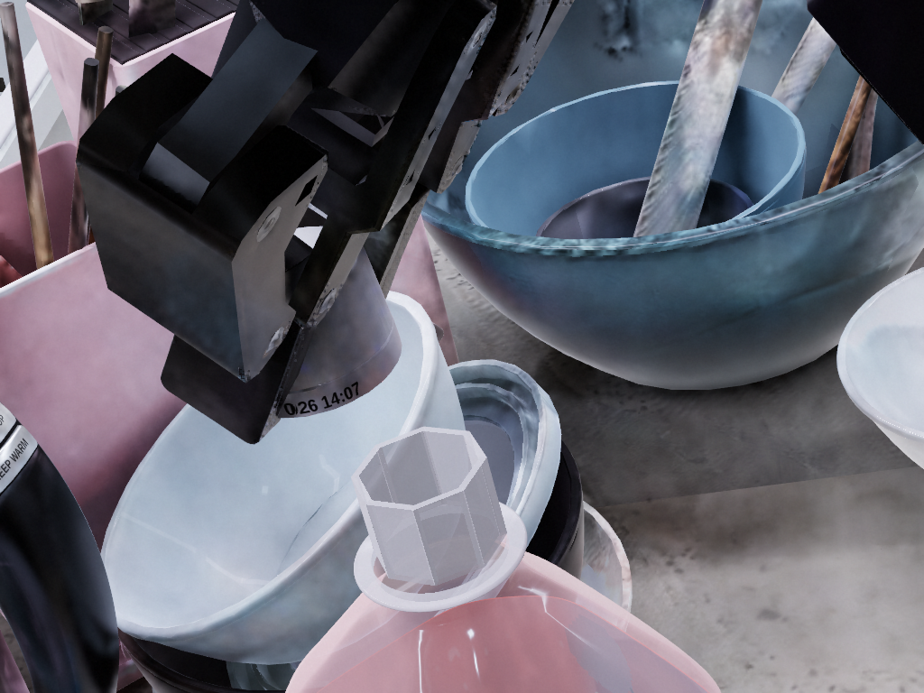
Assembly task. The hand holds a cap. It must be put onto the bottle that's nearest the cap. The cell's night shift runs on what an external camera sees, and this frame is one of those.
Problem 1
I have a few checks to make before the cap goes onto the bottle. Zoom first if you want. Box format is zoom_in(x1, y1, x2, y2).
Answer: zoom_in(90, 180, 570, 660)
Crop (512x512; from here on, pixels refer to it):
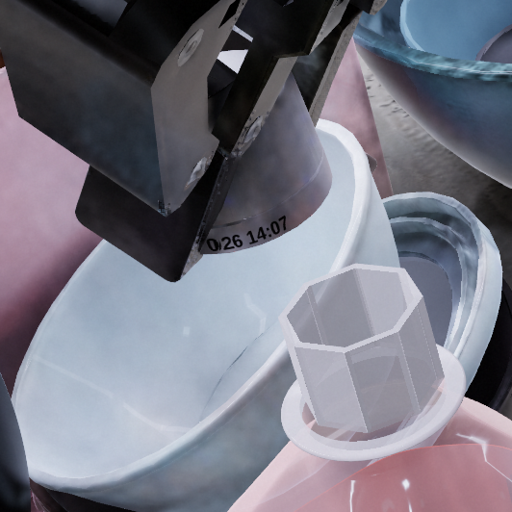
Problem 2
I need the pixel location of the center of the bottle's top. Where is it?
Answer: (349, 306)
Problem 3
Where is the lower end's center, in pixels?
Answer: (243, 201)
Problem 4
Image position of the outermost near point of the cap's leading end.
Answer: (256, 248)
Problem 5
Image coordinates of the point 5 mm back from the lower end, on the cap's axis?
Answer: (235, 177)
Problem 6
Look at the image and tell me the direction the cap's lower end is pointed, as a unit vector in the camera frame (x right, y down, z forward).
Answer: [0.25, 0.82, 0.52]
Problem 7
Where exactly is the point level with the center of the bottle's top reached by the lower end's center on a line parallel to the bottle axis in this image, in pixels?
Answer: (275, 303)
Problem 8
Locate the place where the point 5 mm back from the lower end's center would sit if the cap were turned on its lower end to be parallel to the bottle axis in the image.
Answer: (236, 177)
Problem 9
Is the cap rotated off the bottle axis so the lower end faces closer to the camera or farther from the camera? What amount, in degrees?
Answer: closer, 1°
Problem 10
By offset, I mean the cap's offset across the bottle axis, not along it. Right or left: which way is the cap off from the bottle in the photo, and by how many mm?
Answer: Left, 12 mm
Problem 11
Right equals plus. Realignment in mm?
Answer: 12 mm
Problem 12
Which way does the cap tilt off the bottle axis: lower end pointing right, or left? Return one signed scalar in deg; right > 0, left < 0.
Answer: 2
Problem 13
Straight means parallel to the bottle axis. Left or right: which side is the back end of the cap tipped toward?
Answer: Left
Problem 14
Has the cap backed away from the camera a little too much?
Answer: Yes
